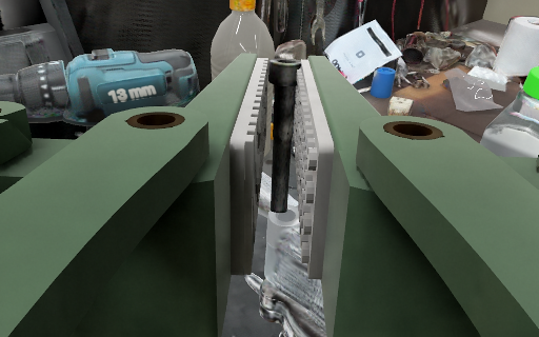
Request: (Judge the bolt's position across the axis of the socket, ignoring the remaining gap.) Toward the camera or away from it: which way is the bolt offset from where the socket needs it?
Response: Toward
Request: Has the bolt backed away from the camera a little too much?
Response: No
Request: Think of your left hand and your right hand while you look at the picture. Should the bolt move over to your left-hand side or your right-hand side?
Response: It should move over to the right-hand side.
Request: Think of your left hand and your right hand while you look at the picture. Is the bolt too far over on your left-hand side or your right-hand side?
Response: It's too far over on the left-hand side.
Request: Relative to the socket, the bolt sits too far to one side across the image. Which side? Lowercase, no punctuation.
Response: left
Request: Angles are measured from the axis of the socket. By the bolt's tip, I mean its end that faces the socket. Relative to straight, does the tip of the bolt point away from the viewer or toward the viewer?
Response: toward
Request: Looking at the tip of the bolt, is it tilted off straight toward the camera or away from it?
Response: Toward
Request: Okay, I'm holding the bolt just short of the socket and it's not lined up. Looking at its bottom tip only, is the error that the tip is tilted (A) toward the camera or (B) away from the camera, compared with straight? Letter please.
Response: A
